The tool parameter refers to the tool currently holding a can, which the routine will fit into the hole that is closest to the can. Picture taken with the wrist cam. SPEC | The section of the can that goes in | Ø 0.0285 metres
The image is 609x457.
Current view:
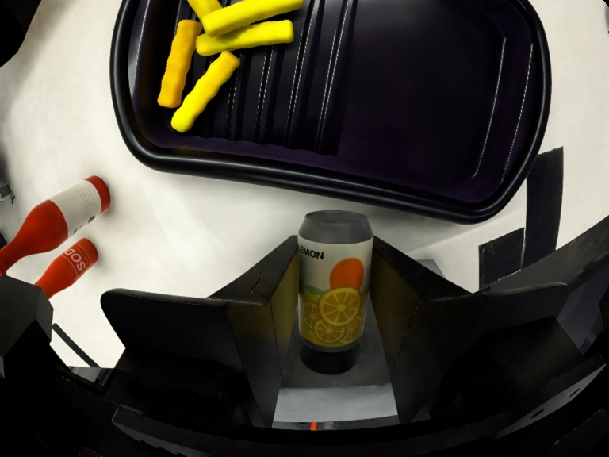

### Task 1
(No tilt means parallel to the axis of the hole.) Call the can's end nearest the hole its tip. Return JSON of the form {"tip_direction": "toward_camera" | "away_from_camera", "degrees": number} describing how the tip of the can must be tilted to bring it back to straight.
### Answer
{"tip_direction": "away_from_camera", "degrees": 12}

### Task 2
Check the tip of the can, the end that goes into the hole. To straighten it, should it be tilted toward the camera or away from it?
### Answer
Away from it

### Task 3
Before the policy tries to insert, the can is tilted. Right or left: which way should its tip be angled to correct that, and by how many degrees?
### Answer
Left, 2 degrees

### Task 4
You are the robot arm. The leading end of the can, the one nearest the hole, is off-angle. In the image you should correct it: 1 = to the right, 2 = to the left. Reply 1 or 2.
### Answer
2

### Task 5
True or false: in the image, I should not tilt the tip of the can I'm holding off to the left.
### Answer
False

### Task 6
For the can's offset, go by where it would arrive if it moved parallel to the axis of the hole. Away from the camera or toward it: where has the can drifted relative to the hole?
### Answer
Away from it
